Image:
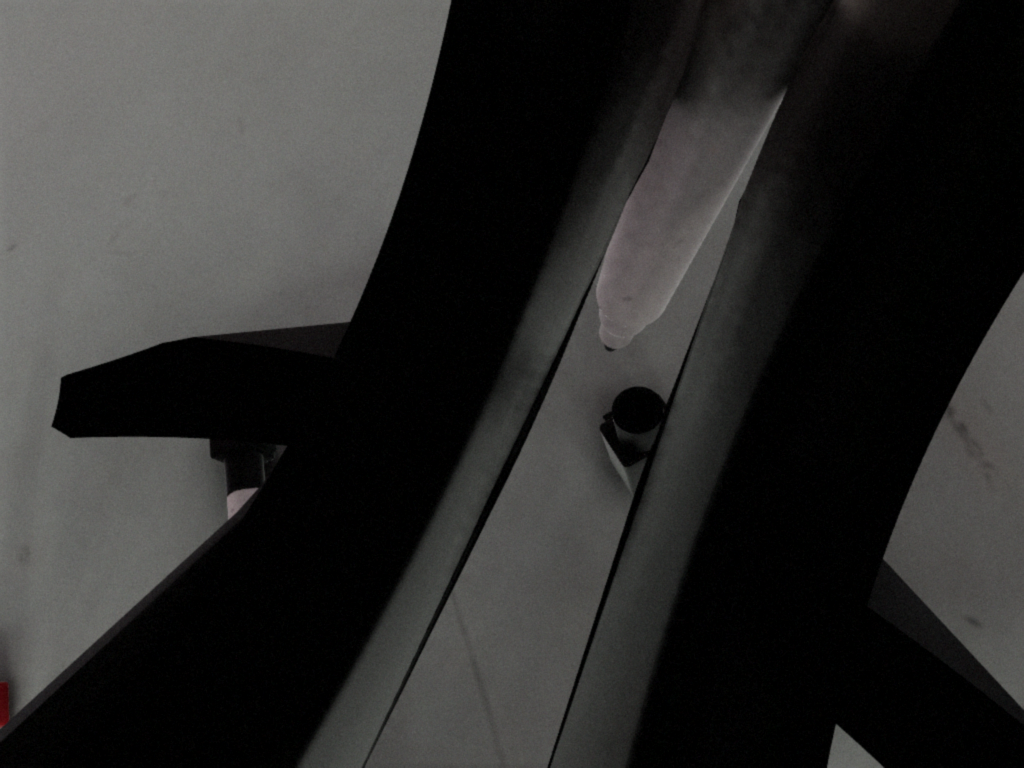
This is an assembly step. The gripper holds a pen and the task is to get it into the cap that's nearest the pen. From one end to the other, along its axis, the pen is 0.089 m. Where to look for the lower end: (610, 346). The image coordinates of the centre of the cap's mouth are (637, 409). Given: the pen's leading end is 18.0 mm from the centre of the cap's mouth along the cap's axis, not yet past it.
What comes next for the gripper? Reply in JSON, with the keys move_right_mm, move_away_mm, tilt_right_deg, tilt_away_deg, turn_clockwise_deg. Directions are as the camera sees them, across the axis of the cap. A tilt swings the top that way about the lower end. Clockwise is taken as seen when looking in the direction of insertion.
{"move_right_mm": 2.1, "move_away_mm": -3.9, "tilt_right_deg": -14, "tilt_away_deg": 9, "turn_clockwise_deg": 0}
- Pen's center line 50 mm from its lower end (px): (706, 112)
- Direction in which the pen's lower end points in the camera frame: [0.00, 0.31, 0.95]
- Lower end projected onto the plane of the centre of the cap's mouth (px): (621, 392)
